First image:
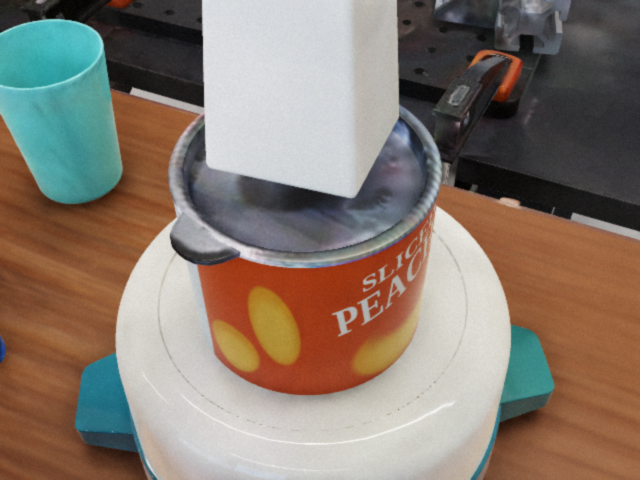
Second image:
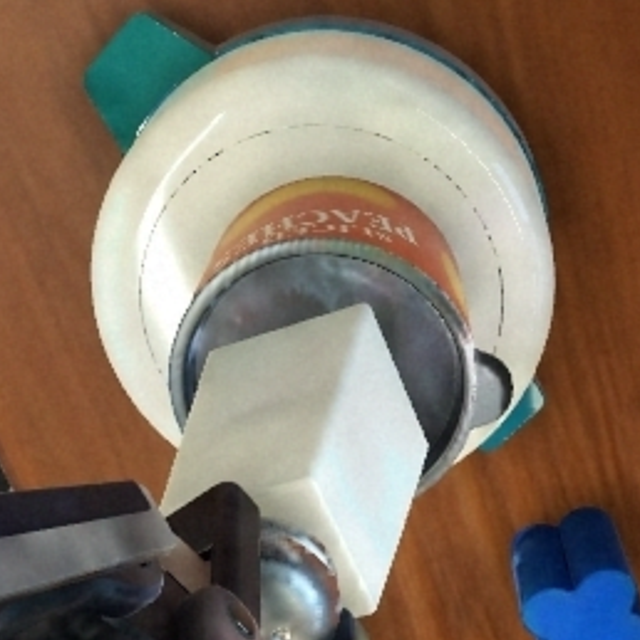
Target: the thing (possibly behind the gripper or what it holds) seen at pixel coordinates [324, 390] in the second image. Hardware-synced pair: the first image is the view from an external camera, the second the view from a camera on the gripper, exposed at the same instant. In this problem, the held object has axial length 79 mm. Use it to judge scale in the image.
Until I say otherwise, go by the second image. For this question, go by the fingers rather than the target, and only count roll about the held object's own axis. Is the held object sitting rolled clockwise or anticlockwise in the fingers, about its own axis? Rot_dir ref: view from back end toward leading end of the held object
clockwise

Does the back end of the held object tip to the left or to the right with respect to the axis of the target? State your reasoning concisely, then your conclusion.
Leading end at (321,399)
50 mm back along its center line: (279,539)
If it were straight, that would be at (305,520)
The difference has a component of 23.0 px to the left
At about 6.03 px/mm, that's 23.0 / 6.03 = 3.8 mm
Its back end leans asin(3.8 / 50) = 4° that way, so its leading end points to the right
So: left

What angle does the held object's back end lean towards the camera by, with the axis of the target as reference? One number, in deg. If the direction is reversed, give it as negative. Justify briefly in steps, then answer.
If it were straight, the held object would be seen about 24° from end-on
It's seen about 29° from end-on
Its back end leans 29 - 24 = 5° further from the camera, so its leading end points nearer to the camera
So: -5

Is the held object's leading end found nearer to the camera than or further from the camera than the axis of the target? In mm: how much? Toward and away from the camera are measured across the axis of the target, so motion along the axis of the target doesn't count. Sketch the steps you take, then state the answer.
The second image: leading end at (321,399), target at (324,390)
The first image: leading end at (306,143), target at (305,160)
Let g be the gap along the axis, d the offset away from the second image's camera, and s the offset to the right in the second image
s ≈ -0.5 mm
In the second image it looks 1.9 mm out along the axis: 0.4 g + 0.92 d = 1.9
In the first image it looks 3.9 mm out along the axis: 0.75 g + 0.51 d - 0.42 s = 3.9
Solving: g = 5.0 mm, d = -0.1 mm
So: 0.1 mm nearer
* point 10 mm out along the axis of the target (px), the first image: (304,126)
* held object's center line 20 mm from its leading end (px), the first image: (305,64)
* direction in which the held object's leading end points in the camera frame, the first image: [0.01, 0.76, 0.65]
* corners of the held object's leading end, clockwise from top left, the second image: (207,349), (368,297), (430,447), (278,490)
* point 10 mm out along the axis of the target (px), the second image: (322,409)
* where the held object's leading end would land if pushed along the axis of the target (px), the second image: (322,389)
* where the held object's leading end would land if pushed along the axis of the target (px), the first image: (307,159)
